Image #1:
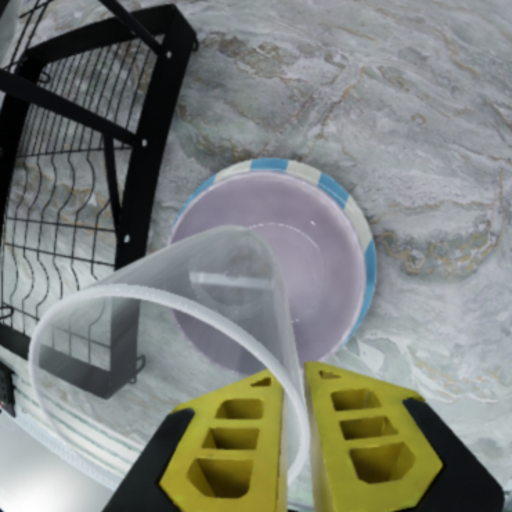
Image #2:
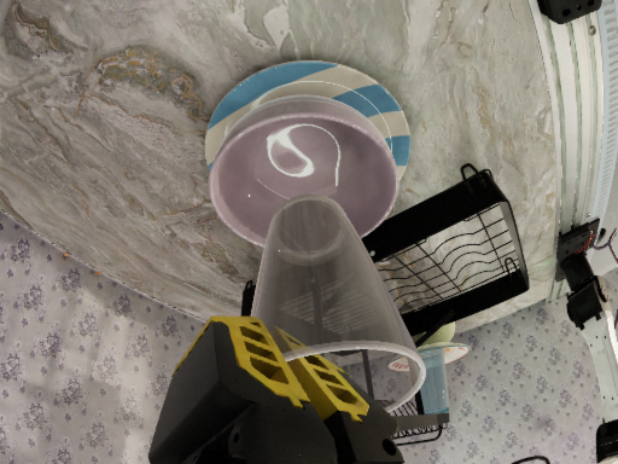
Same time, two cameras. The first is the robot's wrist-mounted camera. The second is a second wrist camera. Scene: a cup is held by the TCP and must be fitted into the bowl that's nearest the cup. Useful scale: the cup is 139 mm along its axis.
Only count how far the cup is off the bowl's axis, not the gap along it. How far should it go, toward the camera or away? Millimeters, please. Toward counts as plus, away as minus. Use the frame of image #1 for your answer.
+7.6 mm
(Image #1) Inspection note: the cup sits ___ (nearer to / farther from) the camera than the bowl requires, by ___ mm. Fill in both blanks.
Farther from, 7.6 mm
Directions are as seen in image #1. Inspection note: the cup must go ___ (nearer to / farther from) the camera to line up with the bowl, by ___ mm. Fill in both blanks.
Nearer to, 7.6 mm
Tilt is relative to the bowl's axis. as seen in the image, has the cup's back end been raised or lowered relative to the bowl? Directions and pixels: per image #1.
it's been lowered.
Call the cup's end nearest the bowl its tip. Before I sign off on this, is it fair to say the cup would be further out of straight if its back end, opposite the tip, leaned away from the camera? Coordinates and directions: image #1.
No
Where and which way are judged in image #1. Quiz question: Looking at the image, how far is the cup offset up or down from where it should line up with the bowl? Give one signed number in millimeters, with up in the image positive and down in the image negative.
+7.9 mm
